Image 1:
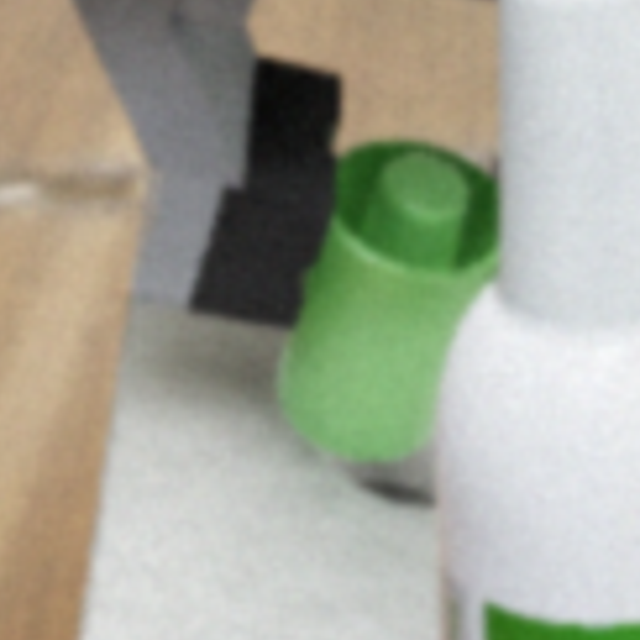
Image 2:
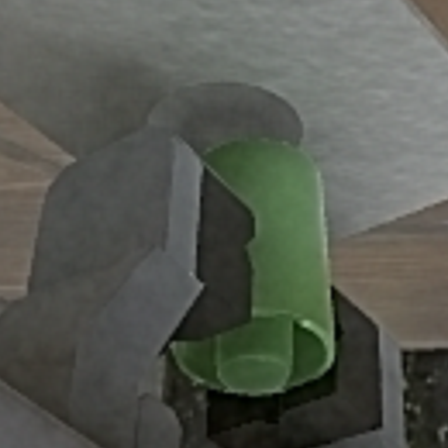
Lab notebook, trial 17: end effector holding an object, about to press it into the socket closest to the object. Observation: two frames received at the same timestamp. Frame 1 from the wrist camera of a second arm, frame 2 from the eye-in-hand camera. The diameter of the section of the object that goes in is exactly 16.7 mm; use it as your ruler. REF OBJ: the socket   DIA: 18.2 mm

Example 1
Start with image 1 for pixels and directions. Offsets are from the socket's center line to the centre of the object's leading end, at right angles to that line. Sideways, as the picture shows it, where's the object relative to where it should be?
Too far left

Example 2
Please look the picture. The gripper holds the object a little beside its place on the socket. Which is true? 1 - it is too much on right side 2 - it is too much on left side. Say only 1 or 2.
2

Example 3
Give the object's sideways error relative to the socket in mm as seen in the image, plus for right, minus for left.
-6 mm

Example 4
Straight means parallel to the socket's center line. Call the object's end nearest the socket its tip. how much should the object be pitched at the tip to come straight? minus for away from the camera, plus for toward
+2°

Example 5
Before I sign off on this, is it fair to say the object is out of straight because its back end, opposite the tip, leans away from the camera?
No

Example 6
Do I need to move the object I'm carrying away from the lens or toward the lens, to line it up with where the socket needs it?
I need to move it away from the lens.

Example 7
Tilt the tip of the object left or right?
Right
